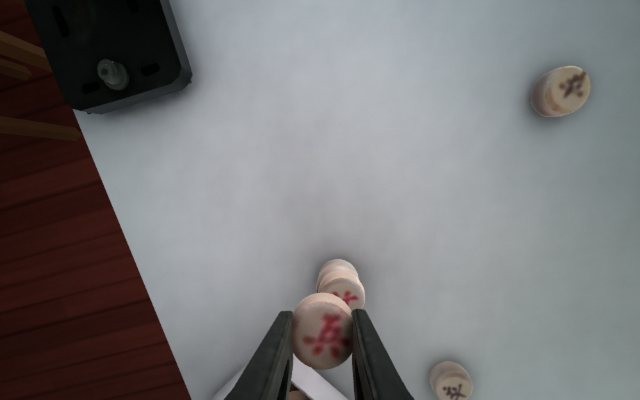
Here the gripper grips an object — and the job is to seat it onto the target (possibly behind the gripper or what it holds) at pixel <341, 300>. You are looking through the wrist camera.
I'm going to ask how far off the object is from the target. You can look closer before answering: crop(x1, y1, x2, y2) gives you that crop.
crop(250, 210, 420, 380)
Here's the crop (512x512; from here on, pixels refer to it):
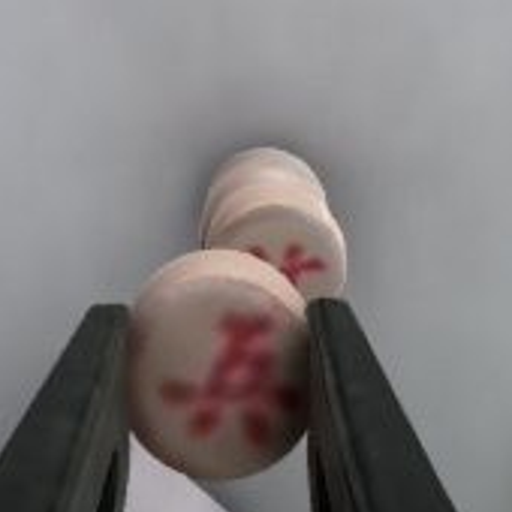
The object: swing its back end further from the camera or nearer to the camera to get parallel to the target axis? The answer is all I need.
Further
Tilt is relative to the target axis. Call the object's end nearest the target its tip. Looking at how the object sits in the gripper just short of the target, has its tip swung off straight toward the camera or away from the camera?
Its tip has swung 10° away from the camera.
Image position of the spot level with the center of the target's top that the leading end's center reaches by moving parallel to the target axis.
(219, 227)
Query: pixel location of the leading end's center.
(218, 340)
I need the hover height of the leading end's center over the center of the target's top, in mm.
31
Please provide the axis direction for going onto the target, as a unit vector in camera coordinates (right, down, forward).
[0.02, -0.14, 0.99]
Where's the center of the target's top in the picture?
(276, 271)
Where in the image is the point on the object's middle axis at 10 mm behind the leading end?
(217, 381)
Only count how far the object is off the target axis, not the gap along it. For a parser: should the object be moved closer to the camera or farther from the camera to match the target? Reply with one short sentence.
It should be moved farther from the camera.
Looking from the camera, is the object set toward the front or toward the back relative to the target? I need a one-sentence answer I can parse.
It is set toward the front.
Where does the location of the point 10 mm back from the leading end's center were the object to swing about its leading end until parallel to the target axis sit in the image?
(218, 394)
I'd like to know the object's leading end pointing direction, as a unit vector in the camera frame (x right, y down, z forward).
[0.03, 0.03, 1.00]
